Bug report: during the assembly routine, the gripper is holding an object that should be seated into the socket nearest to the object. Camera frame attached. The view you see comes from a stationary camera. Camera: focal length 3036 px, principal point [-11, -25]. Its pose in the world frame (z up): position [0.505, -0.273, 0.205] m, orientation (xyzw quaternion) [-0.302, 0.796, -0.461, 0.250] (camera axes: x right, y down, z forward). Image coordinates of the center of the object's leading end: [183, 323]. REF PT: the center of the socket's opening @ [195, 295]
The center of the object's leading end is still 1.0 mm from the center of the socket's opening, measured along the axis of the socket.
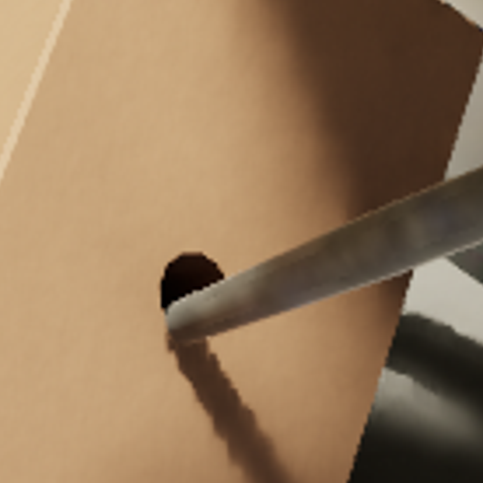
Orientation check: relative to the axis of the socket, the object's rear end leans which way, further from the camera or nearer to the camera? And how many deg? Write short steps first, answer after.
Leading end at [183, 323]
20 mm back along its center line: [374, 247]
If it were straight, that would be at [376, 282]
The difference has a component of 7.3 px further from the camera
At about 12.27 px/mm, that's 7.3 / 12.27 = 0.6 mm
Its rear end leans asin(0.6 / 20) = 2° that way, so its leading end points nearer to the camera
Answer: 2° further
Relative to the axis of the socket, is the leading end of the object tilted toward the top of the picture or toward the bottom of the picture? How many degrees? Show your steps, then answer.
Leading end at [183, 323]
20 mm back along its center line: [374, 247]
If it were straight, that would be at [376, 282]
The difference has a component of 35.0 px toward the top of the picture
At about 16.32 px/mm, that's 35.0 / 16.32 = 2.1 mm
Its rear end leans asin(2.1 / 20) = 6° that way, so its leading end points toward the bottom of the picture
Answer: 6° down
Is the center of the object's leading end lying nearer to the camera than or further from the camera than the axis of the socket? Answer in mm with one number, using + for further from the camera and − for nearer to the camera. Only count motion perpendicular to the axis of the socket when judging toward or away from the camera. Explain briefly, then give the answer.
Leading end at [183, 323], socket at [195, 295]
Gap along the axis ≈ 1.0 mm
Pushed straight in, it lands at [174, 325]
Its miss has a component of 27.1 px nearer to the camera
Scale that way ≈ 11.77 px/mm
Offset = 27.1 / 11.77 = 2.3 mm
Answer: -2.3
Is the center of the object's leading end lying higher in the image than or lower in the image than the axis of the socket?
lower
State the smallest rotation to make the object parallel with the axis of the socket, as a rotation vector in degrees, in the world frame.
[-2, -5, -3]
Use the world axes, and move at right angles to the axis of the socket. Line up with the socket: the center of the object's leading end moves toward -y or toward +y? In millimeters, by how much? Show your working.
Move toward the bottom of the picture ≈ -1.6 mm, along [-0.47, 0.30, -0.83]
Move further from the camera ≈ 2.3 mm, along [-0.15, -0.95, -0.26]
y: -1.6 × 0.3 + 2.3 × -0.95 = -2.7 mm
Answer: 2.7 mm -y
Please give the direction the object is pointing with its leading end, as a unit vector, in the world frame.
[0.82, 0.06, -0.57]
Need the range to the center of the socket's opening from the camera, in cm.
20.7 cm
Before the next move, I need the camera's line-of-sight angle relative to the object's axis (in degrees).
39
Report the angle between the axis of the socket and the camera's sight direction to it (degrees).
38
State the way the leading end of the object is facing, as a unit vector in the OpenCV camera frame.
[-0.54, 0.32, 0.78]
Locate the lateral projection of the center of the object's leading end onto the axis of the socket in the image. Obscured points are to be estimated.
[204, 293]
